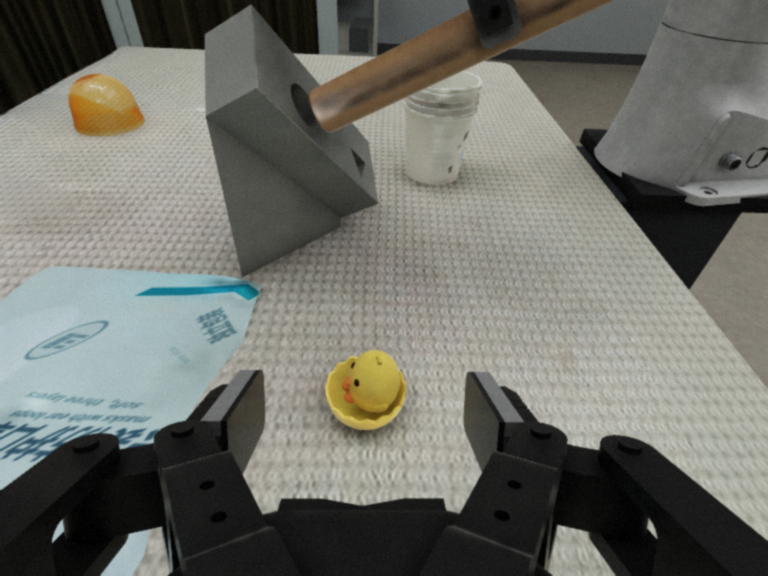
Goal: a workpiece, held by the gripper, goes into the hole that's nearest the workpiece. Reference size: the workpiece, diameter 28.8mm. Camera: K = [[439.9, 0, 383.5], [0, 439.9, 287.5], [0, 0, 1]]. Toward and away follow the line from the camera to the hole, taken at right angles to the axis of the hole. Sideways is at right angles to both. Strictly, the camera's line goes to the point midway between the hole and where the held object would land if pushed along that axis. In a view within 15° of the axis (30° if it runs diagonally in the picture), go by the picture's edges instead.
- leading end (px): (320, 112)
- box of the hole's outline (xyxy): [290, 83, 317, 128]
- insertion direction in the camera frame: [-0.89, 0.27, 0.36]
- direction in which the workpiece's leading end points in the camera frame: [-0.89, 0.27, 0.36]
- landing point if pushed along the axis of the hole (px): (305, 119)
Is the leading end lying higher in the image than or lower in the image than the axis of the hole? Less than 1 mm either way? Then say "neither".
lower
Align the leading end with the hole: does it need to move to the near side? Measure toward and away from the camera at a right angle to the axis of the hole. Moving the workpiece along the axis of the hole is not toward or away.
no
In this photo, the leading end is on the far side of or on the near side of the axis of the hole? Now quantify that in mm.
near side, 10.3 mm
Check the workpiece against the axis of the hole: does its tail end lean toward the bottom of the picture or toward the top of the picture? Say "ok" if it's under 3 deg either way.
ok
